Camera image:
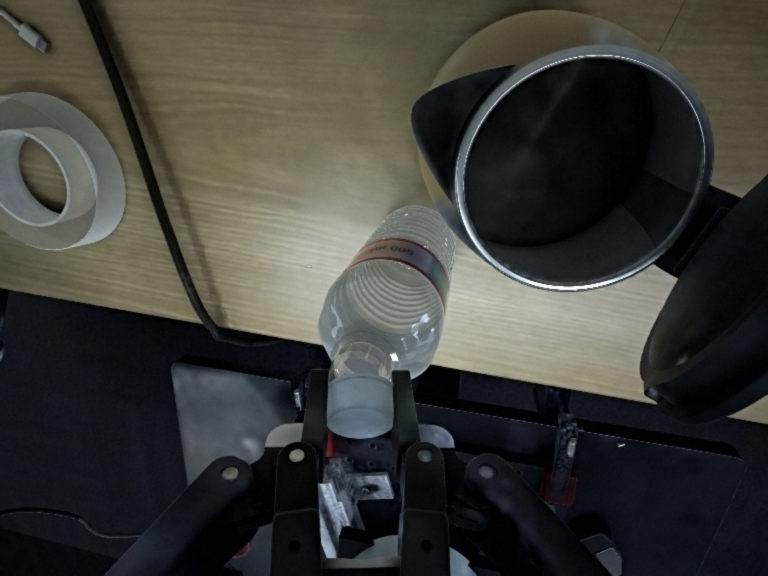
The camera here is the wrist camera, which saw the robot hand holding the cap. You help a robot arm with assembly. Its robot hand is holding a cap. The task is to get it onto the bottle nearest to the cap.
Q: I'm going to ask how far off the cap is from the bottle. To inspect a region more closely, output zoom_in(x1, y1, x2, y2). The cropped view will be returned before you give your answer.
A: zoom_in(280, 330, 410, 460)
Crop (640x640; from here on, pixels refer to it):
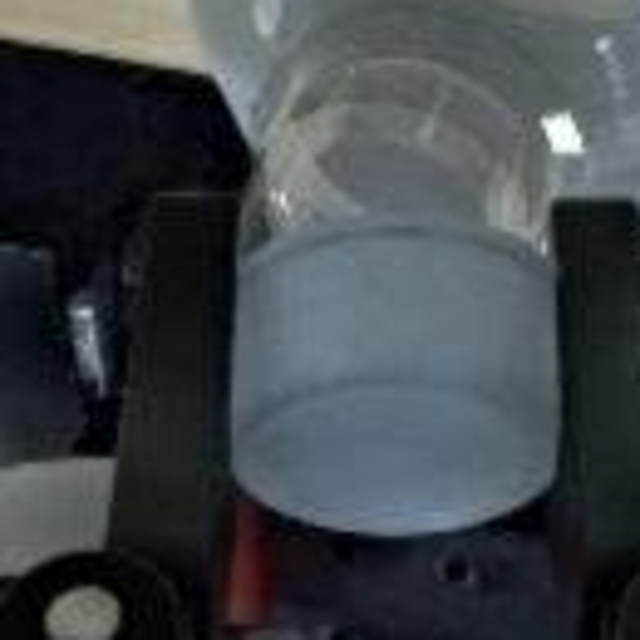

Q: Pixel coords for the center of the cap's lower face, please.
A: (398, 316)

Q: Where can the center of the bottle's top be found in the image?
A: (385, 234)

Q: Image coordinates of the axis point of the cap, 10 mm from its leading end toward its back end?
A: (396, 430)

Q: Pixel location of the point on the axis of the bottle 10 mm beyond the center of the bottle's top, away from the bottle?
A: (354, 305)

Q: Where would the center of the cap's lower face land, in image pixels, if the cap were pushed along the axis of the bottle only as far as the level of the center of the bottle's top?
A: (427, 242)

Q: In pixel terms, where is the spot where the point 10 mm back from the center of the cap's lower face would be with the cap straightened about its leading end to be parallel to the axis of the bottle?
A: (366, 396)

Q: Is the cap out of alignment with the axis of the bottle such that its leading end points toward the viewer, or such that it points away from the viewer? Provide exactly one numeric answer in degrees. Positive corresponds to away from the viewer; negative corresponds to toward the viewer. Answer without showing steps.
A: -17

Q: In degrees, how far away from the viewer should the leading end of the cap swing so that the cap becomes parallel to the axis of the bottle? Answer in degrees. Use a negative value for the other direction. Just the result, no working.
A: 17

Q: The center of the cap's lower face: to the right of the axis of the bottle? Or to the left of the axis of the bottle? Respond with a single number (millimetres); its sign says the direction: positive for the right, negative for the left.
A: 3.5

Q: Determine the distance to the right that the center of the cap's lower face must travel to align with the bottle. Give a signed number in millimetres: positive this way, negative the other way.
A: -3.5

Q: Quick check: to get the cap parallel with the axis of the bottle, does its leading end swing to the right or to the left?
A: Right
